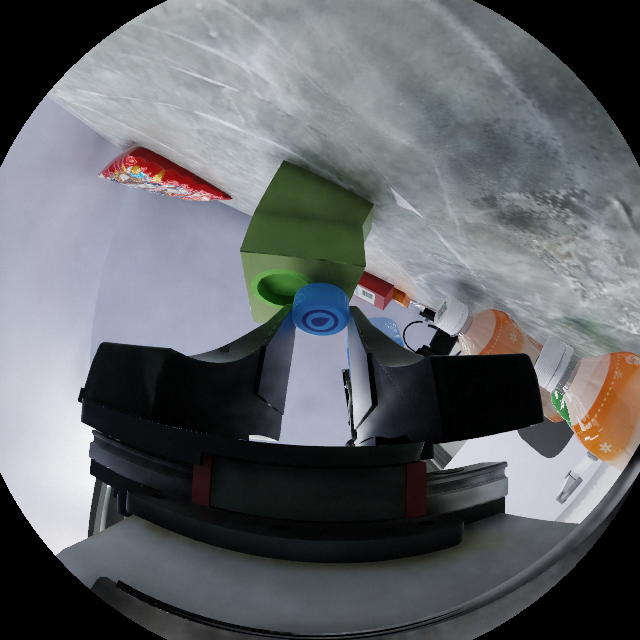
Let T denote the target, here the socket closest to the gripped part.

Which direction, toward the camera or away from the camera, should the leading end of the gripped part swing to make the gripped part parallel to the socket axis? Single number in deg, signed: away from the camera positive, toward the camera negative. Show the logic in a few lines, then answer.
Leading end at x=321, y=303
10 mm back along its center line: x=320, y=315
If it were straight, that would be at x=320, y=317
The difference has a component of 1.5 px toward the camera
At about 0.86 px/mm, that's 1.5 / 0.86 = 1.7 mm
Its rear end leans asin(1.7 / 10) = 10° that way, so its leading end points away from the camera
So: -10
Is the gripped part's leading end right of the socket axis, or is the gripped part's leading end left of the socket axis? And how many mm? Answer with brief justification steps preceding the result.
Leading end at x=321, y=303, socket at x=284, y=291
Gap along the axis ≈ 5.1 mm
Pushed straight in, it lands at x=321, y=296
Its miss has a component of 37.4 px right
Scale that way ≈ 1.65 px/mm
Offset = 37.4 / 1.65 = 22.7 mm
So: Right, 22.7 mm
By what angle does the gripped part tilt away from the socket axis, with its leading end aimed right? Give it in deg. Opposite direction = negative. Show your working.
Leading end at x=321, y=303
10 mm back along its center line: x=320, y=315
If it were straight, that would be at x=320, y=317
The difference has a component of 0.4 px left
At about 1.73 px/mm, that's 0.4 / 1.73 = 0.2 mm
Its rear end leans asin(0.2 / 10) = 1° that way, so its leading end points right
So: 1
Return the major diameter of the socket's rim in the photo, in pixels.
56 px
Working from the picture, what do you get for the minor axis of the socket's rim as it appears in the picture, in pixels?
32 px
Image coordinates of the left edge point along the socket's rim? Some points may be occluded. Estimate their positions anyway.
x=257, y=289
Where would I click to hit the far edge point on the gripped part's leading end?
x=318, y=319
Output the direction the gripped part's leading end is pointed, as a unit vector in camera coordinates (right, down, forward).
[0.05, -0.78, 0.62]
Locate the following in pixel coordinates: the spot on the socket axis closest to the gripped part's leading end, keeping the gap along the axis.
x=283, y=298
